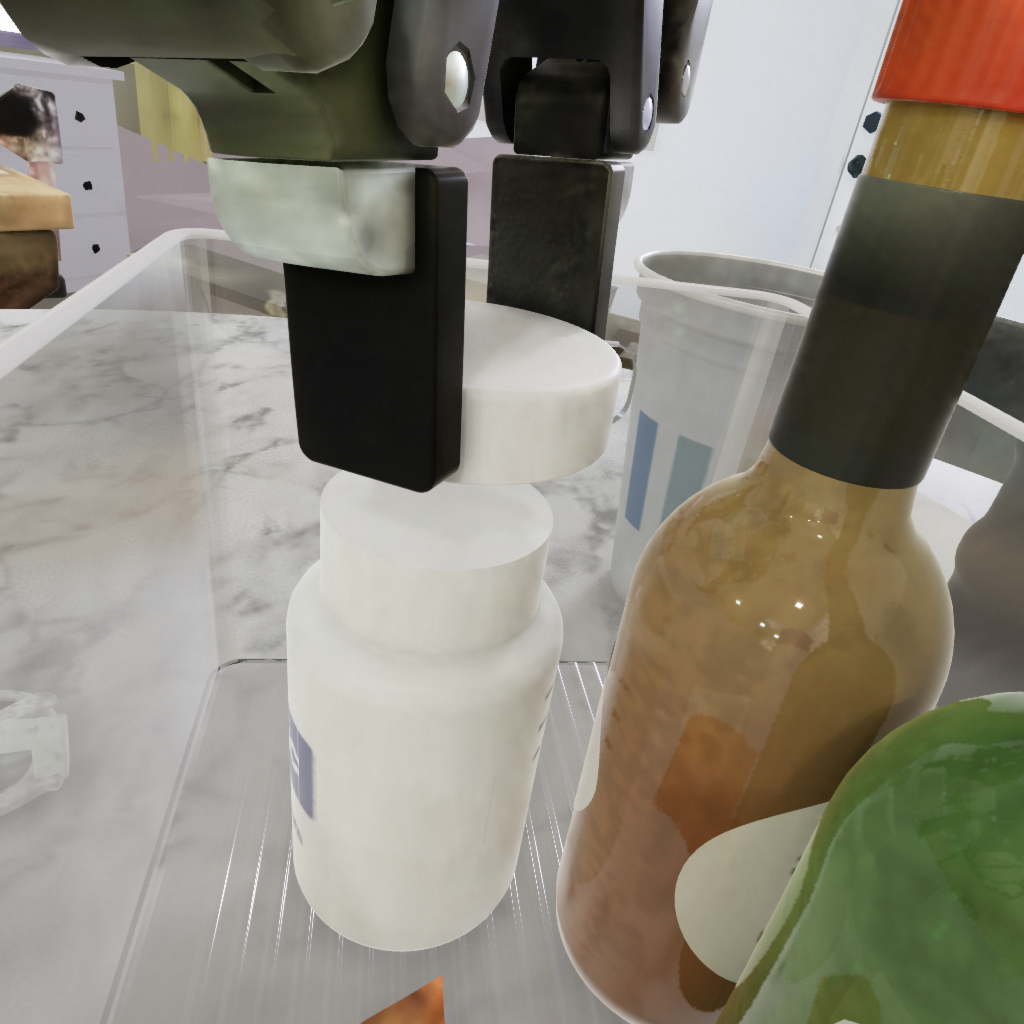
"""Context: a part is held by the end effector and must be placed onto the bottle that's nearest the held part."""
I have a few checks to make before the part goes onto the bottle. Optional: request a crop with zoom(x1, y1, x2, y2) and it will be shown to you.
zoom(120, 190, 640, 710)
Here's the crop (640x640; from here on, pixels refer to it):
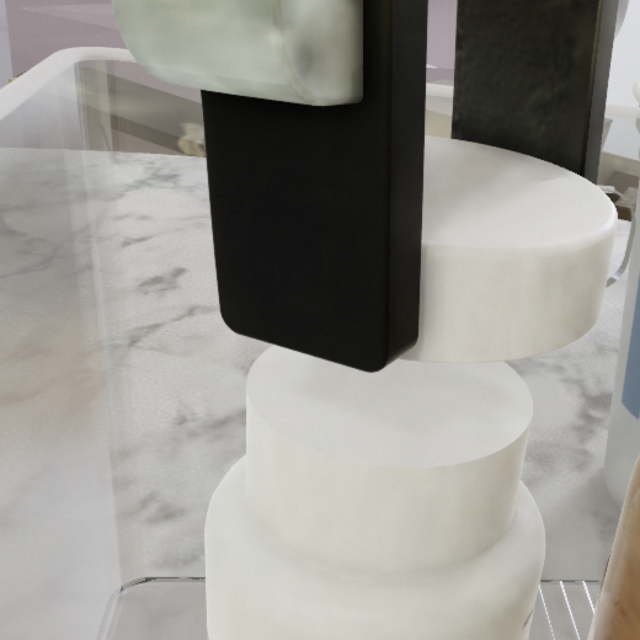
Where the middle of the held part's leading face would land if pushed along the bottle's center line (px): (413, 393)
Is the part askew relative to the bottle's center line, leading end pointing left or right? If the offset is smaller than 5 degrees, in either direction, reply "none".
none
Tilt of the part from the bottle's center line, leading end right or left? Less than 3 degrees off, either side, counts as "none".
none
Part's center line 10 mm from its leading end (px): (432, 208)
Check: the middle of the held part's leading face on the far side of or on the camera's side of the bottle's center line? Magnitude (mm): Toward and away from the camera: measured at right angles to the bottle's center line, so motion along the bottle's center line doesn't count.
Camera's side, 1.6 mm
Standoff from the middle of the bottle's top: 17.0 mm
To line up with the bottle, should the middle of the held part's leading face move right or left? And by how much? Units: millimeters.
Left, 2.8 mm
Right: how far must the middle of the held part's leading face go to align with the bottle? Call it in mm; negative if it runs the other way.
-2.8
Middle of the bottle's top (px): (393, 385)
